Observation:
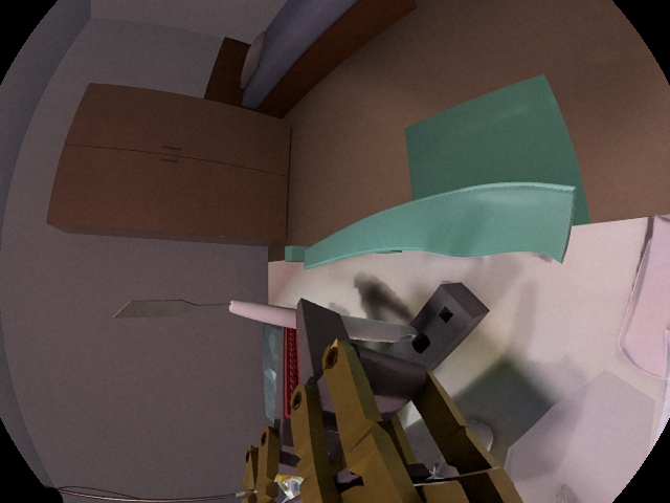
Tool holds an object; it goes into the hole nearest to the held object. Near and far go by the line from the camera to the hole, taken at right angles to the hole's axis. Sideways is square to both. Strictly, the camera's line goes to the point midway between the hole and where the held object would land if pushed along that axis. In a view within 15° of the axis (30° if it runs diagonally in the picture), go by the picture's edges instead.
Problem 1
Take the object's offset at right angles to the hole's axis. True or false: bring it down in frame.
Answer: True
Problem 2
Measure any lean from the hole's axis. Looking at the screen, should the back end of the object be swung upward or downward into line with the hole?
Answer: downward
